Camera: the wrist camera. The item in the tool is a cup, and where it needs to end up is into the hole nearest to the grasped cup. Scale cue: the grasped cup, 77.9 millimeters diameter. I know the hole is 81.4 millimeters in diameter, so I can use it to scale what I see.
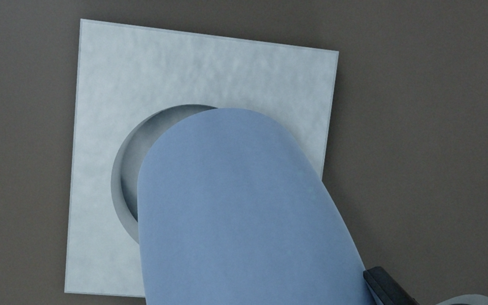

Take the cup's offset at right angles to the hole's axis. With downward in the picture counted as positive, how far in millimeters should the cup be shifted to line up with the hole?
+3.1 mm
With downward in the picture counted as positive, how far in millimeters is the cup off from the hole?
-3.1 mm
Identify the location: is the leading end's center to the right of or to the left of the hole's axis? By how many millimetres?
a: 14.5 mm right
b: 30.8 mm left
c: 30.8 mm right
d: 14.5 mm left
a
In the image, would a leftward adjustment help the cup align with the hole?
Yes
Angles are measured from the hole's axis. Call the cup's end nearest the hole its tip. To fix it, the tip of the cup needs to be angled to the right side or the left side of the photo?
It needs to be angled to the right side.
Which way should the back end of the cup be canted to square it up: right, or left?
It should be canted left.
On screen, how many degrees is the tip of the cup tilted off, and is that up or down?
20°, up
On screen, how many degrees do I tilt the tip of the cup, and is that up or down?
20°, down
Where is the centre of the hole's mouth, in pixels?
[194, 186]
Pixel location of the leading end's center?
[224, 186]
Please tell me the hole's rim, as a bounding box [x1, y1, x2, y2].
[111, 104, 274, 263]
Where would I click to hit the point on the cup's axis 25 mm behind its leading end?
[234, 218]
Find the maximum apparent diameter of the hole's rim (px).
164 px
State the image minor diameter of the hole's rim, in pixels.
159 px
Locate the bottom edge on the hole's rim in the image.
[195, 263]
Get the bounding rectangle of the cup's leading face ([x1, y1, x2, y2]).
[137, 106, 304, 252]
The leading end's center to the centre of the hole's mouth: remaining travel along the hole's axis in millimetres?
Hard to tell when looking along the axis: roughly 10 to 31 mm. A side view would settle it.
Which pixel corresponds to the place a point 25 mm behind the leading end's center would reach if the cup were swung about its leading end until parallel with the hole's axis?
[226, 199]
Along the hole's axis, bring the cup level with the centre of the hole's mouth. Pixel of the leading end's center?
[223, 179]
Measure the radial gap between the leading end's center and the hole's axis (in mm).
14.8 mm
